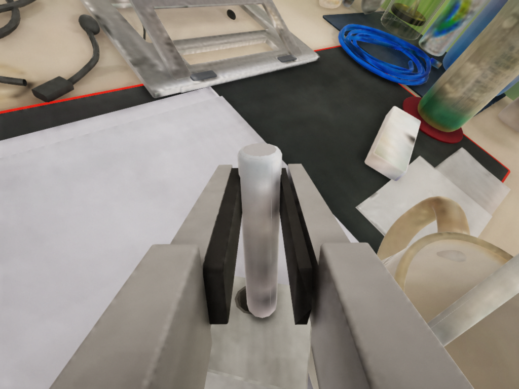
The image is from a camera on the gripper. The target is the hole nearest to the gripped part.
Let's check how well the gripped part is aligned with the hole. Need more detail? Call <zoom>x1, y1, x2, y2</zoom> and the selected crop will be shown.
<zoom>180, 189, 380, 389</zoom>
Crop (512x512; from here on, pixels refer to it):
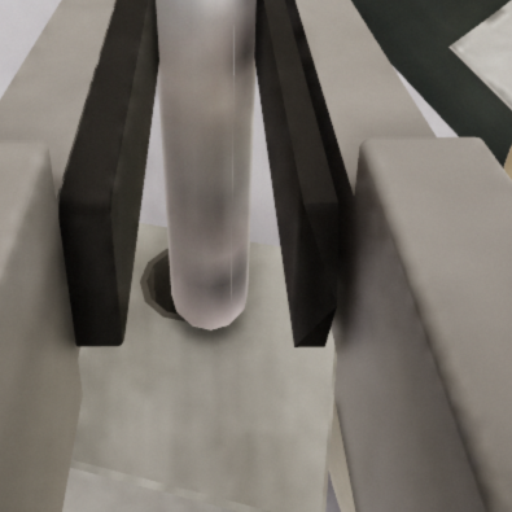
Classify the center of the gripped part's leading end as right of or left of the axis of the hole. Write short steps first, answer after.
Leading end at (209, 298), hole at (189, 280)
Gap along the axis ≈ 5.0 mm
Pushed straight in, it lands at (210, 321)
Its miss has a component of 19.9 px right
Scale that way ≈ 5.99 px/mm
Offset = 19.9 / 5.99 = 3.3 mm
=> right
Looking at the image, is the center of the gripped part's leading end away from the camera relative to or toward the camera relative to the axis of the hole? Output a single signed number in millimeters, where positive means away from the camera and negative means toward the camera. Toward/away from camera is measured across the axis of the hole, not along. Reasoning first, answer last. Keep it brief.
Leading end at (209, 298), hole at (189, 280)
Gap along the axis ≈ 5.0 mm
Pushed straight in, it lands at (210, 321)
Its miss has a component of 41.1 px toward the camera
Scale that way ≈ 4.9 px/mm
Offset = 41.1 / 4.9 = 8.4 mm
=> -8.4
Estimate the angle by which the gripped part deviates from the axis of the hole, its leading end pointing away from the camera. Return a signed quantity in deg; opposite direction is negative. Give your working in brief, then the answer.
Leading end at (209, 298)
50 mm back along its center line: (206, 37)
If it were straight, that would be at (207, 13)
The difference has a component of 22.0 px toward the camera
At about 3.67 px/mm, that's 22.0 / 3.67 = 6.0 mm
Its back end leans asin(6.0 / 50) = 7° that way, so its leading end points away from the camera
=> 7
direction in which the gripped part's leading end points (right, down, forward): [0.01, 0.84, 0.54]
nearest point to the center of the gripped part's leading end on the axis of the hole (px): (188, 258)
